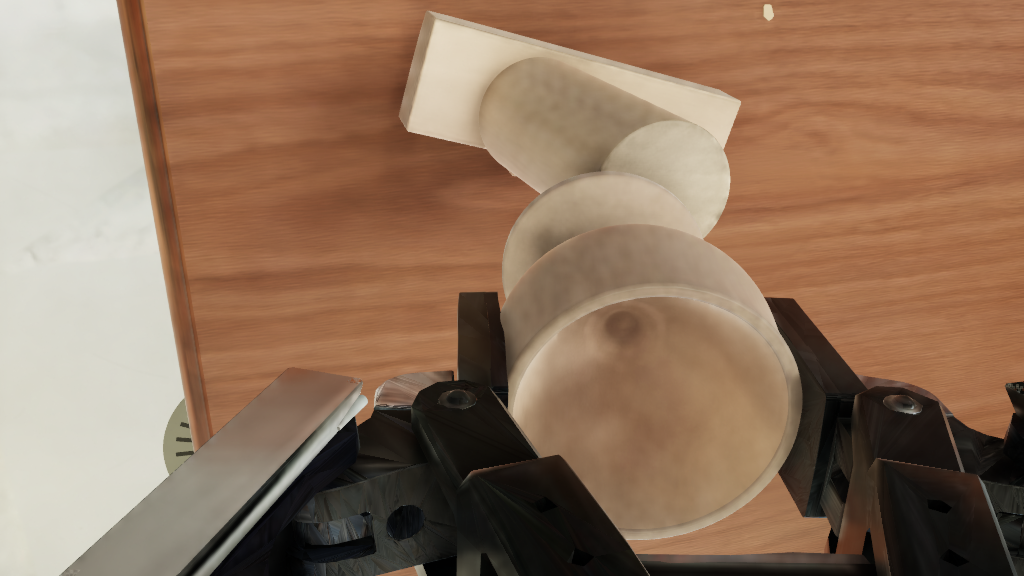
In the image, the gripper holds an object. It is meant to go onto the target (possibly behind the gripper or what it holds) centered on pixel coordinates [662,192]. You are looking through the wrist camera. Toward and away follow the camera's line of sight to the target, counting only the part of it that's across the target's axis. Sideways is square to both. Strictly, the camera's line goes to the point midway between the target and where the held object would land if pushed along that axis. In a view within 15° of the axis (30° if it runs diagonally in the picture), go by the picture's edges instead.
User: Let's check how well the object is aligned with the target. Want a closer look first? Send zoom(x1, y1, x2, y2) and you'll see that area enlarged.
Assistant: zoom(360, 0, 890, 530)
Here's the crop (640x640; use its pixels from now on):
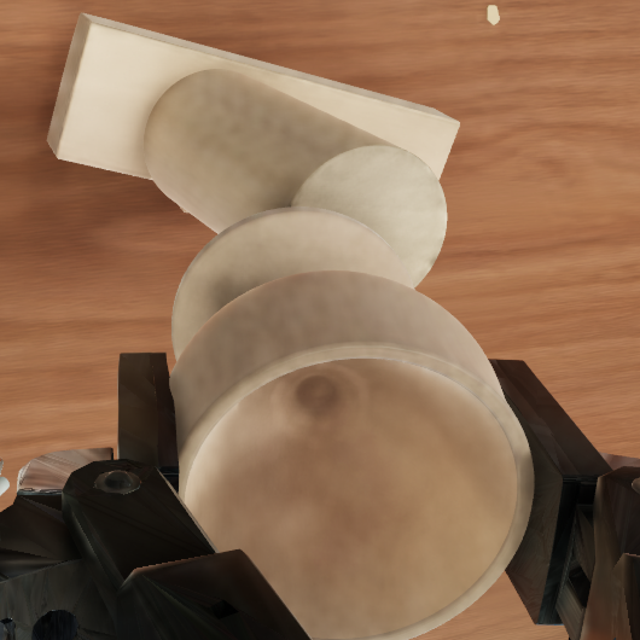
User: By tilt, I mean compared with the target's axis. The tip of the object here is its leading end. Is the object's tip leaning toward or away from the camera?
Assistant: It's leaning away from the camera.
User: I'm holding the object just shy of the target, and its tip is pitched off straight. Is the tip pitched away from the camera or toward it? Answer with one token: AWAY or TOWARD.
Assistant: AWAY
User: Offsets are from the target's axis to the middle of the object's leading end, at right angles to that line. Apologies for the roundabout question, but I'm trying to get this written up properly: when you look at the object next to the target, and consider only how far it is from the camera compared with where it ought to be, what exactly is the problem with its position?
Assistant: It's too close to the camera
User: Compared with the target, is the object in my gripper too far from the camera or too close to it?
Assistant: It's too close to the camera.
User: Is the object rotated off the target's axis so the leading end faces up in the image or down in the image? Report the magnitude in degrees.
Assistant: up, 9.3°
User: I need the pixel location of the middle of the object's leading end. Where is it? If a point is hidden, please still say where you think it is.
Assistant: [292, 319]
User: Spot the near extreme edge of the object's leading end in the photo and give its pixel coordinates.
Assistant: [209, 237]
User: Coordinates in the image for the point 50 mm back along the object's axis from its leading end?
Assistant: [340, 476]
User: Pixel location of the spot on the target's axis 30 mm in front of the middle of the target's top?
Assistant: [443, 296]
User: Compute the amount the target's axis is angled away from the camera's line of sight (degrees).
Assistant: 30.7°
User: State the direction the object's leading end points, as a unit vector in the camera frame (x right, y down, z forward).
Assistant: [-0.04, -0.44, 0.90]
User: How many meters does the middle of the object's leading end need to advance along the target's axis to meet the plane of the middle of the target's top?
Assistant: 0.0080 m
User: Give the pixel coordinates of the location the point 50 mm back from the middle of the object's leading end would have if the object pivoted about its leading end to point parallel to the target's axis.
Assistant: [420, 466]
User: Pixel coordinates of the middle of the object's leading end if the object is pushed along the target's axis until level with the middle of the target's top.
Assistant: [276, 301]
